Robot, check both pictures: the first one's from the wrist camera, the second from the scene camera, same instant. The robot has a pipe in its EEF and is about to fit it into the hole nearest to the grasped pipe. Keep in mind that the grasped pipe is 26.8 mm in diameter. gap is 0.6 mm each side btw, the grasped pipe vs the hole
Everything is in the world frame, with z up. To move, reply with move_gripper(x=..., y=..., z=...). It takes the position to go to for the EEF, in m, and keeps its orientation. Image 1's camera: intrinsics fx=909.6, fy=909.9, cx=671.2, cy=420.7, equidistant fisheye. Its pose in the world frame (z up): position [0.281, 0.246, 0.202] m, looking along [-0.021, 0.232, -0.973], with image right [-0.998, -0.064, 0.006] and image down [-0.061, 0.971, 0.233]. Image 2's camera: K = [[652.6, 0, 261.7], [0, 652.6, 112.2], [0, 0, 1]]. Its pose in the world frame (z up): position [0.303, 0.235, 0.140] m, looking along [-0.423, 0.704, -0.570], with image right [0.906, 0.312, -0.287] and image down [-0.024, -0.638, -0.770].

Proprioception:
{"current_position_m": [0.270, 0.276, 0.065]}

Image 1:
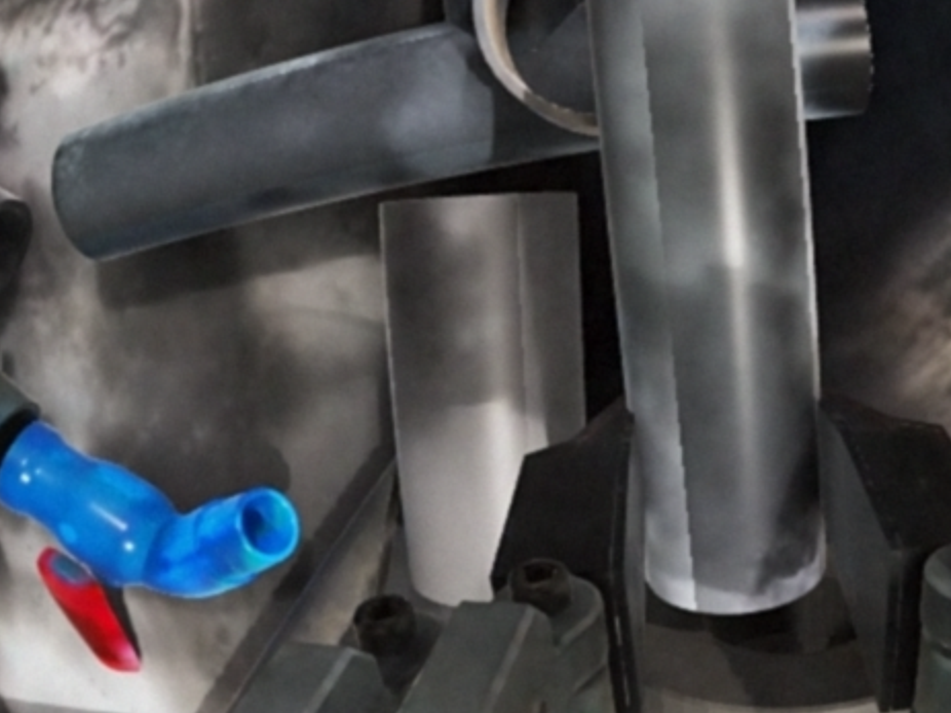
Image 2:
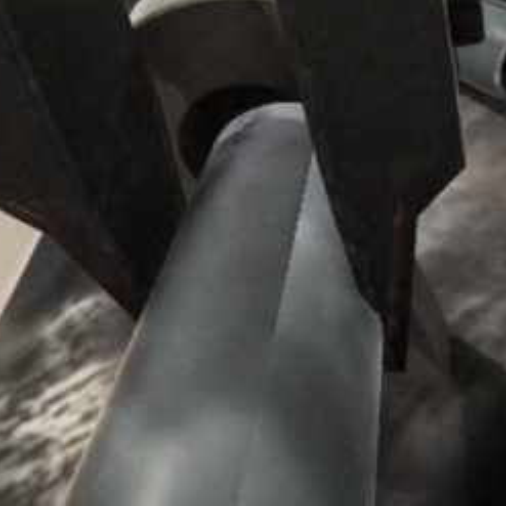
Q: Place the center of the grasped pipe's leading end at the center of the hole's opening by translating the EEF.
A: move_gripper(x=0.260, y=0.284, z=0.063)

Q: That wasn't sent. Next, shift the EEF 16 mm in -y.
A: move_gripper(x=0.270, y=0.260, z=0.065)
